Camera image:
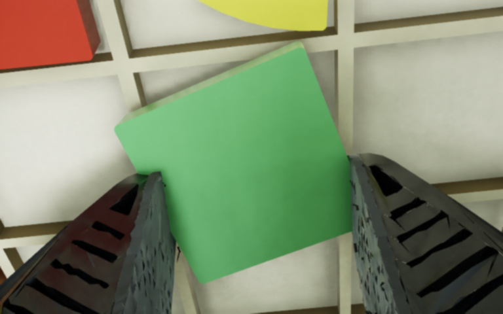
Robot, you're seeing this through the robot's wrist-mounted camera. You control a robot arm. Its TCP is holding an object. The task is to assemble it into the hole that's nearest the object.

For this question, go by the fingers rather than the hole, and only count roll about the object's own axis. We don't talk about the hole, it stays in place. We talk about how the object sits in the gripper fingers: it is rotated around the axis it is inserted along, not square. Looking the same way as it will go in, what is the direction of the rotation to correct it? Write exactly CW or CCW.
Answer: CW
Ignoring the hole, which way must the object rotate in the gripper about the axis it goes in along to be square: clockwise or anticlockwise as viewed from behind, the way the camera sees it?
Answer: clockwise
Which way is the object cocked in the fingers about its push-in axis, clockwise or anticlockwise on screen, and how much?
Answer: anticlockwise, 18°
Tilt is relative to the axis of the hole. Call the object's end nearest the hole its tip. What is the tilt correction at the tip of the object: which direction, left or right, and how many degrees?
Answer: Left, 3°
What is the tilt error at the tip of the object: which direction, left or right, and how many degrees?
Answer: Right, 3°
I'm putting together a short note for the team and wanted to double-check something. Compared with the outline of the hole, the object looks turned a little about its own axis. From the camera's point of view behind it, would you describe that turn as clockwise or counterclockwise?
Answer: Counterclockwise
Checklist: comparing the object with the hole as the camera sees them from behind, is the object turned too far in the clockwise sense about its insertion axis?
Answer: No
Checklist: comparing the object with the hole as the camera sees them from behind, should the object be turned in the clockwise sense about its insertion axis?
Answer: Yes
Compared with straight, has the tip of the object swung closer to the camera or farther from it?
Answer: farther
